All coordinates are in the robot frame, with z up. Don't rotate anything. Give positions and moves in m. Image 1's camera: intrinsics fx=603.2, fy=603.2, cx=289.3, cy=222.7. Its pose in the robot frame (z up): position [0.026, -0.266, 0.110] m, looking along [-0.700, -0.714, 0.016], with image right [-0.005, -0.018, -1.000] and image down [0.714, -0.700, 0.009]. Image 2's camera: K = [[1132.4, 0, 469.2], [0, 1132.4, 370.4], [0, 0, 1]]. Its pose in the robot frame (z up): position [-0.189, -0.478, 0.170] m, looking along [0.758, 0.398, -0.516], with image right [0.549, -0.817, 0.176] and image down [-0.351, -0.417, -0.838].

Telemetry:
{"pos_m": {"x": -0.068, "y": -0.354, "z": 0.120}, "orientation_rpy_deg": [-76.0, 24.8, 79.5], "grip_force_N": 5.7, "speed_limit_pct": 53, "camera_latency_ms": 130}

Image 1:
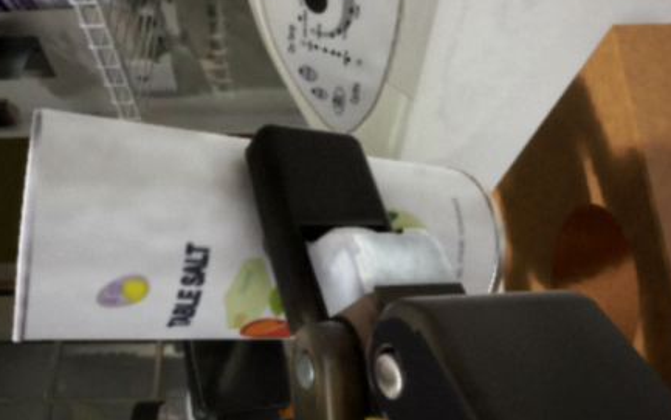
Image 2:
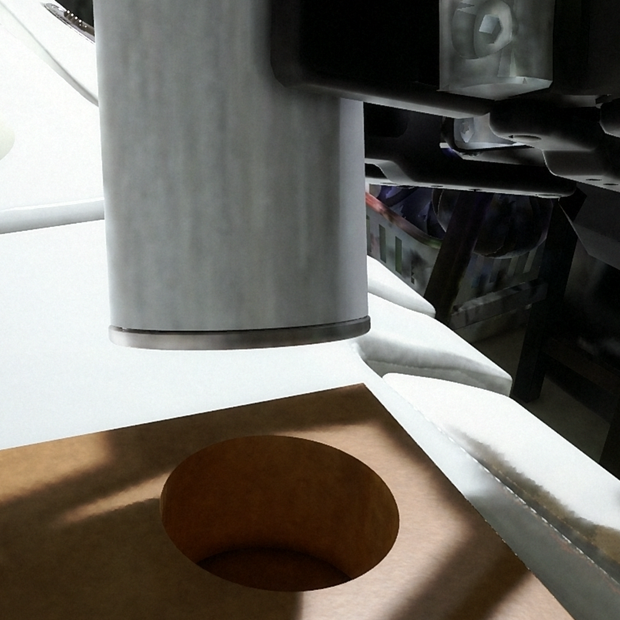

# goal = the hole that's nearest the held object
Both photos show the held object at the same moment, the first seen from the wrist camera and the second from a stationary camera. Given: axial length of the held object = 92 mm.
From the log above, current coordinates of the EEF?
{"x": -0.068, "y": -0.354, "z": 0.120}

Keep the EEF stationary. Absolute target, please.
{"x": -0.068, "y": -0.354, "z": 0.120}

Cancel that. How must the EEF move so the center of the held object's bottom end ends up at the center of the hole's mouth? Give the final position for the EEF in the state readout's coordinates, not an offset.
{"x": -0.062, "y": -0.361, "z": 0.085}
